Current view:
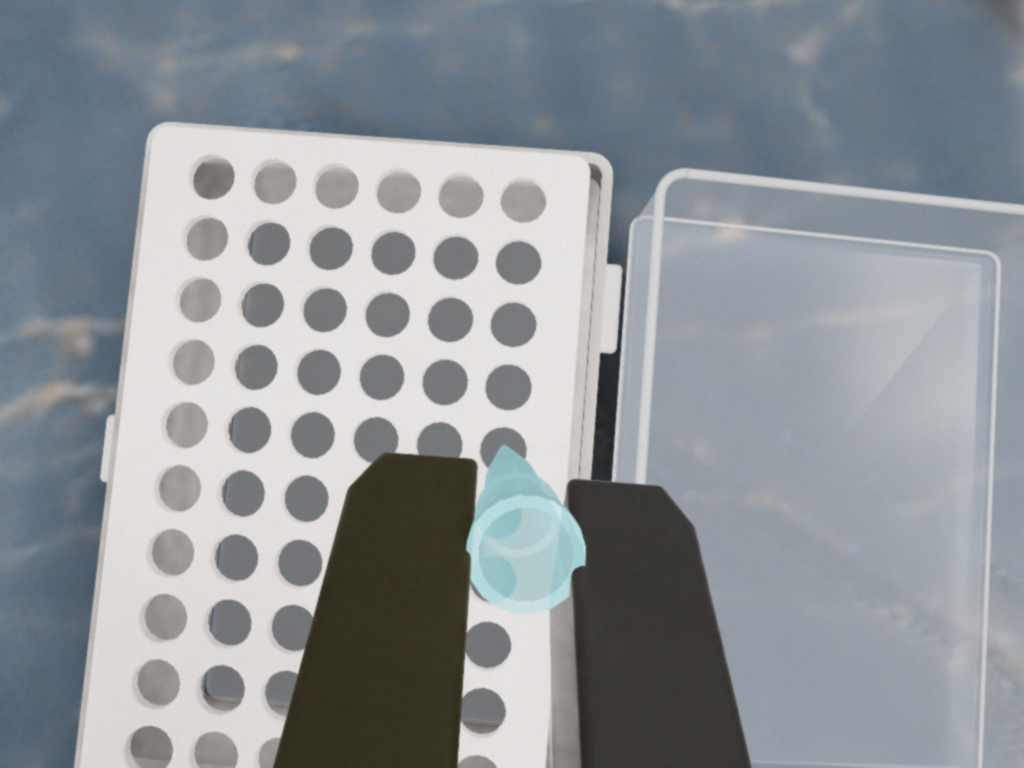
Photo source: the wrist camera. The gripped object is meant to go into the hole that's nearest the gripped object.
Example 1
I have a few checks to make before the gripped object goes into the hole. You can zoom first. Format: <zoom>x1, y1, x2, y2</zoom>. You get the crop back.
<zoom>450, 400, 550, 500</zoom>
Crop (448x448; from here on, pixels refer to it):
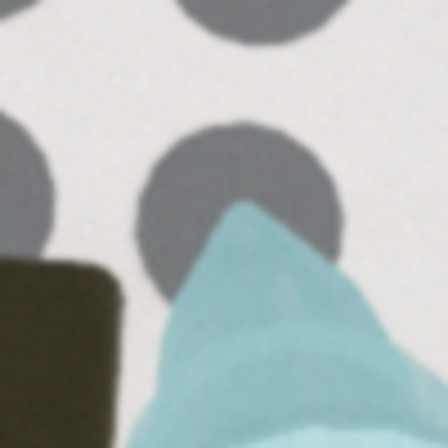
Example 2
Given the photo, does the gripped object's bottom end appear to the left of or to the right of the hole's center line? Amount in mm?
Right, 0.3 mm
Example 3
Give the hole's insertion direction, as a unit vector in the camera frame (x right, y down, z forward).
[0.02, 0.08, 1.00]
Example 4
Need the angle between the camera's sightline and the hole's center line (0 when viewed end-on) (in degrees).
2°
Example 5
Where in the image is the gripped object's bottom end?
(244, 224)
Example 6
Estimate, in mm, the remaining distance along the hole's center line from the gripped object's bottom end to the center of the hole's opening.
Can't tell exactly from nearly end-on: roughly 0 to 10 mm. A side view would help.
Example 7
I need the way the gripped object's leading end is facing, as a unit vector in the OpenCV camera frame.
[-0.03, -0.04, 1.00]
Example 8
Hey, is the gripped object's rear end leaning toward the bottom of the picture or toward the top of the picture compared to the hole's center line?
Down
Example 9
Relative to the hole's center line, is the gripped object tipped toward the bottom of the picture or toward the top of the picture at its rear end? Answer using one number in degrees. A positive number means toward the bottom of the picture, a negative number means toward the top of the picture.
6
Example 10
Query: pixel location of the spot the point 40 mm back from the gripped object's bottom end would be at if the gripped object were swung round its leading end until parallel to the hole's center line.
(201, 228)
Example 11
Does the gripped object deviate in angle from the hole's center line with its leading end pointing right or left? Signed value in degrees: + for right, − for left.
-3
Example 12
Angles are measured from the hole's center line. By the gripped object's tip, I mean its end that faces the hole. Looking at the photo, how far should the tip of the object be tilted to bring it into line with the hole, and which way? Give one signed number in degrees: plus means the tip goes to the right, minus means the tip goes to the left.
3°
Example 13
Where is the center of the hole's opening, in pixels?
(237, 226)
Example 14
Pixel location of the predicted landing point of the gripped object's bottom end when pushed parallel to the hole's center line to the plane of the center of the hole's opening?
(246, 223)
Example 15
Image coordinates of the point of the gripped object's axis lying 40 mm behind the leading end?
(283, 405)
